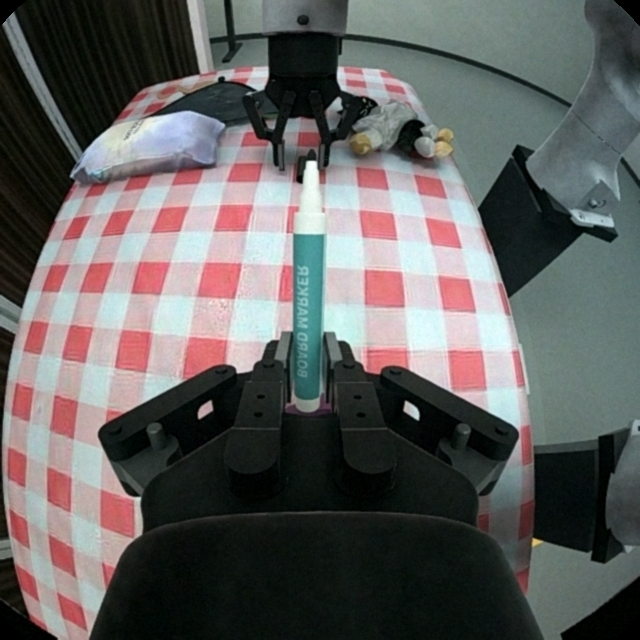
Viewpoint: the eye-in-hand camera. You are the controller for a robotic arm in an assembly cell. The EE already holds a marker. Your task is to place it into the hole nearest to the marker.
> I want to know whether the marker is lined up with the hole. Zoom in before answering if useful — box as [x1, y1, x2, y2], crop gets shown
[210, 300, 380, 470]
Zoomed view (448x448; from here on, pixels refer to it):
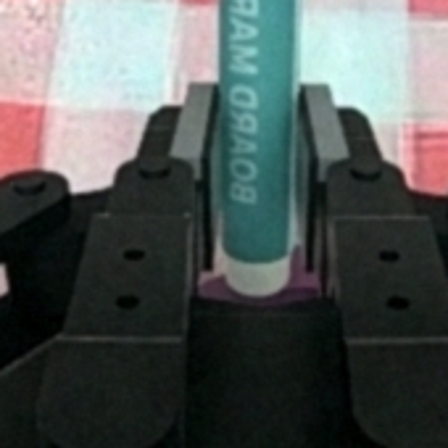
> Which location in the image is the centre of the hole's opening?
(302, 303)
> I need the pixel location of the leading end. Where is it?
(257, 279)
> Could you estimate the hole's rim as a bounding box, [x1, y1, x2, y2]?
[260, 286, 343, 322]
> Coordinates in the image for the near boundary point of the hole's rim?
(302, 322)
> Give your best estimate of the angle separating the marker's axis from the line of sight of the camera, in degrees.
53°
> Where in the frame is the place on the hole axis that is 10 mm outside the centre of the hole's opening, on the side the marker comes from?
(303, 262)
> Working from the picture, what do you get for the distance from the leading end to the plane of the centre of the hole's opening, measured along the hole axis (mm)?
4.9 mm
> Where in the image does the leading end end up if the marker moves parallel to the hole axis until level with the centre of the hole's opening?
(257, 299)
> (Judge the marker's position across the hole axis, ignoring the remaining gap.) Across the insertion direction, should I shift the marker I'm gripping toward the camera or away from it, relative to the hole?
I should shift it toward the camera.
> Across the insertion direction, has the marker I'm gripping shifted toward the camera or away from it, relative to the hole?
It has shifted away from the camera.
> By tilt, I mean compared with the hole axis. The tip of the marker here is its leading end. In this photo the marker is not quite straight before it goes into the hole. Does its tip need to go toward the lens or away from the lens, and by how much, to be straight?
Toward the lens, 13°
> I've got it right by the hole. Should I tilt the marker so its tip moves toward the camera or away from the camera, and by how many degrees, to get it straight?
Tip toward the camera, 13°
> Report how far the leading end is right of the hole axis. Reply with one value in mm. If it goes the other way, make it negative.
-10.0
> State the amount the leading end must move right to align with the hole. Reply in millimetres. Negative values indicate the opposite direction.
10.0
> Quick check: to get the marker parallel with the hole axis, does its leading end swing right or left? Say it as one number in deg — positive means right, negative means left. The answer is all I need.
0
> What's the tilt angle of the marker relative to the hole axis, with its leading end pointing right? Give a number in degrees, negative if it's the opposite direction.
0
